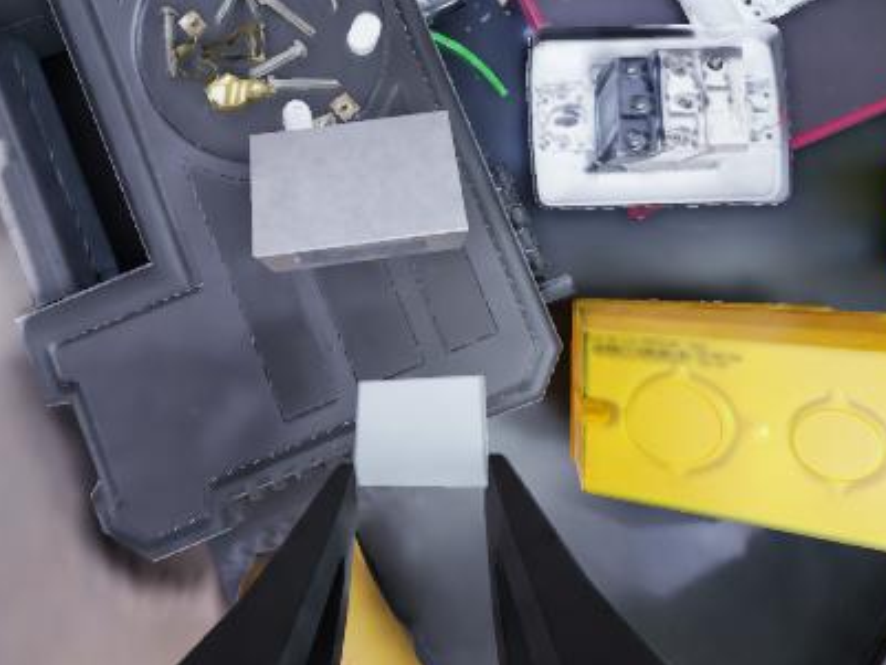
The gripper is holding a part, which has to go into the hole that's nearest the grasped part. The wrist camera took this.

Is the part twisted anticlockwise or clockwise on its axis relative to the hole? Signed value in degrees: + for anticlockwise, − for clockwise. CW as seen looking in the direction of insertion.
16
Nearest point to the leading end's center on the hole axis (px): x=375, y=385

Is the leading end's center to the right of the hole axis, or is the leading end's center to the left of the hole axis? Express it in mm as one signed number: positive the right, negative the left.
9.7
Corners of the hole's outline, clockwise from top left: x=292, y=257, x=427, y=239, x=427, y=248, x=299, y=265

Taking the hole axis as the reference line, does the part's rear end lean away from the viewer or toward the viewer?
Toward

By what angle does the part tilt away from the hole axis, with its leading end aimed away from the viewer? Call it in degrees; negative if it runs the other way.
8
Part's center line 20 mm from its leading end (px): x=419, y=483

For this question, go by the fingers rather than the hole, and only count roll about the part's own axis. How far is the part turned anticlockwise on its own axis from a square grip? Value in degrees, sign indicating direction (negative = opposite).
17

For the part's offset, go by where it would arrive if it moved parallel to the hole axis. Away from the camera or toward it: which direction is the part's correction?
Away from the camera.

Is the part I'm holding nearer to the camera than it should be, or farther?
It's nearer than it should be.
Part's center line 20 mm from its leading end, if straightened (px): x=432, y=481
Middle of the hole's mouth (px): x=362, y=252
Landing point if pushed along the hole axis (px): x=402, y=244
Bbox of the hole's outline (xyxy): [292, 239, 427, 265]
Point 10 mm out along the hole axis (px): x=366, y=293

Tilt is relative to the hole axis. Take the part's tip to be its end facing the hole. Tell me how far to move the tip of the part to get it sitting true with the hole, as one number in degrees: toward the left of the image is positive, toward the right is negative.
8°

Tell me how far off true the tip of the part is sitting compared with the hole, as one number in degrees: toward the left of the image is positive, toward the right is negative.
-8°
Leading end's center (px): x=419, y=379
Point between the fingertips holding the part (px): x=420, y=480
